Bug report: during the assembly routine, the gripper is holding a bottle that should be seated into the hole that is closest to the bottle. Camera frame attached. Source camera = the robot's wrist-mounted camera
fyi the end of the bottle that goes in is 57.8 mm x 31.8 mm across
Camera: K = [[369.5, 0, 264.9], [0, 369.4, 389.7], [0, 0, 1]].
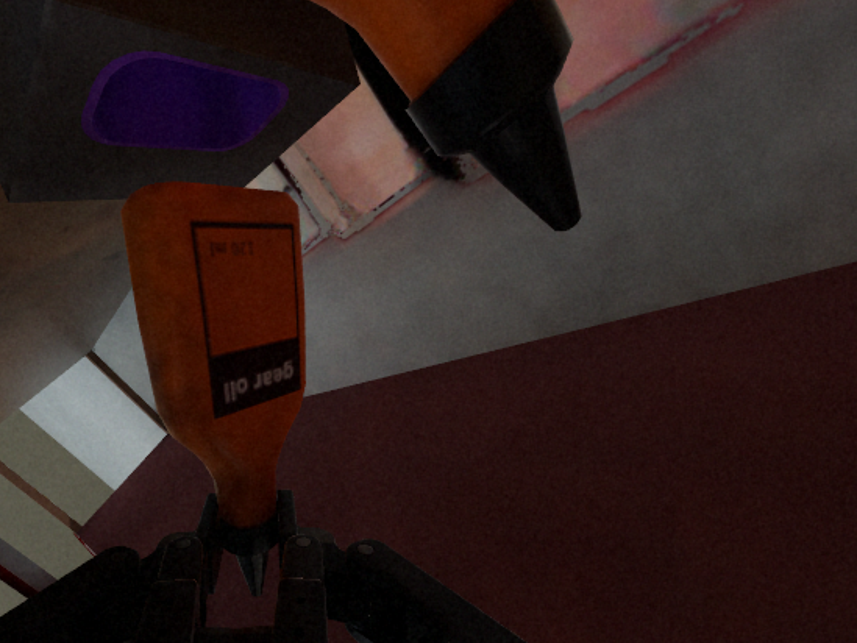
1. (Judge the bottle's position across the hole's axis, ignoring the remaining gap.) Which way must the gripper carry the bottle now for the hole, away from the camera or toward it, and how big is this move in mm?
Toward the camera, 2.1 mm.

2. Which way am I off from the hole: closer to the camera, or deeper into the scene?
Deeper into the scene.

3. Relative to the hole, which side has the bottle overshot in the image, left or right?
Left

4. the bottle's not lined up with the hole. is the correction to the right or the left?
to the right

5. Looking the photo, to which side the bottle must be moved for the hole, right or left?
Right

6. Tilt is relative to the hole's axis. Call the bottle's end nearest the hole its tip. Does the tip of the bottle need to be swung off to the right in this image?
No.

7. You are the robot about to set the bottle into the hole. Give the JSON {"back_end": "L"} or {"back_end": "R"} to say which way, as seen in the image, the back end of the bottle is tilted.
{"back_end": "L"}

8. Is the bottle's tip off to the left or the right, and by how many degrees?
The right, 14.4°

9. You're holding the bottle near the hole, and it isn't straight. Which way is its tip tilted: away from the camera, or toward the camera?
toward

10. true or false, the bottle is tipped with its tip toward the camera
true

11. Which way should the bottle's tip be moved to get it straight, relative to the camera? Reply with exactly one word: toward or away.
away
